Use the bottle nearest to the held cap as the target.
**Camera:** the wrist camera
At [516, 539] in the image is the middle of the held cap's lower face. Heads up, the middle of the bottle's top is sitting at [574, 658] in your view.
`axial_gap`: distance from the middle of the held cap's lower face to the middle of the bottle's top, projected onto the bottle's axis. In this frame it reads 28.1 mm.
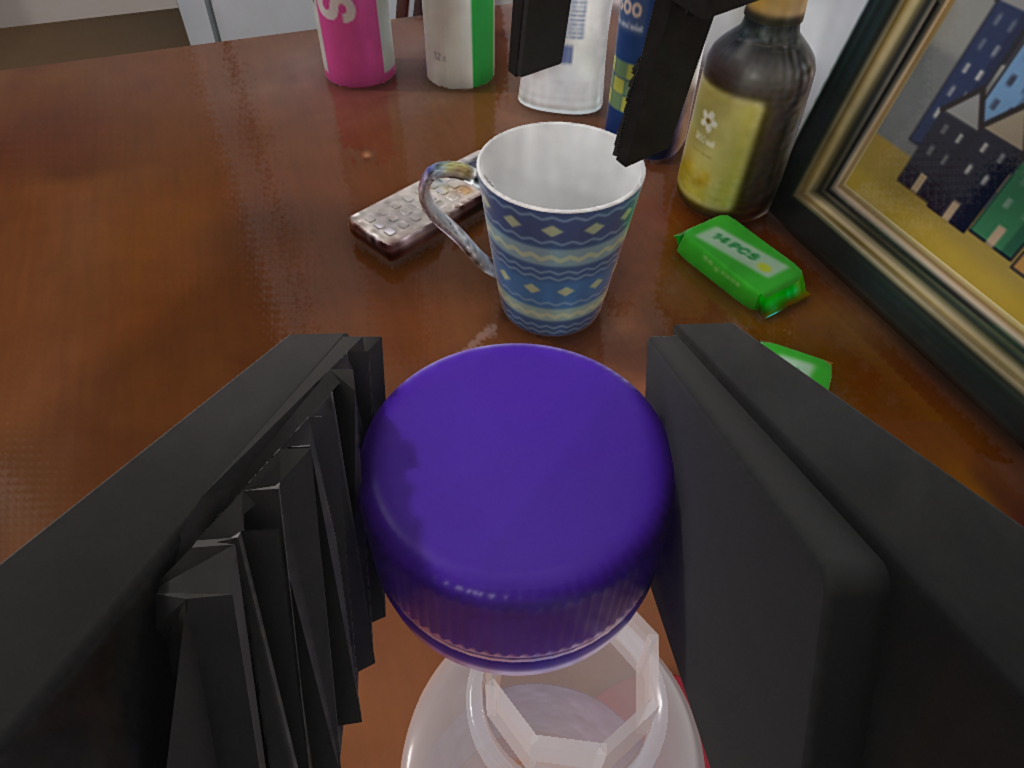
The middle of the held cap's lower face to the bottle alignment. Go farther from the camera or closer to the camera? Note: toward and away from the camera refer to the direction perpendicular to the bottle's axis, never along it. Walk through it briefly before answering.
Bottom at [516, 539], bottle at [574, 658]
Gap along the axis ≈ 28.1 mm
Pushed straight on, it lands at [512, 641]
Its miss has a component of 7.7 px farther from the camera
Scale that way ≈ 7.19 px/mm
Offset = 7.7 / 7.19 = 1.1 mm
=> Closer
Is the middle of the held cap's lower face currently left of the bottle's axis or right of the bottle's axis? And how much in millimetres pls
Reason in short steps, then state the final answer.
Bottom at [516, 539], bottle at [574, 658]
Gap along the axis ≈ 28.1 mm
Pushed straight on, it lands at [512, 641]
Its miss has a component of 63.7 px left
Scale that way ≈ 7.31 px/mm
Offset = 63.7 / 7.31 = 8.7 mm
=> 8.7 mm left
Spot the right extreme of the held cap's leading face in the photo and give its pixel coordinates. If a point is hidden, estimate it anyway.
[653, 556]
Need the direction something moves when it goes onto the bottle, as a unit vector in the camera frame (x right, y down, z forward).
[-0.01, 0.67, 0.75]
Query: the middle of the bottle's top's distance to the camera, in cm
10.5 cm
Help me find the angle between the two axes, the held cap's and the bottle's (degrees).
1
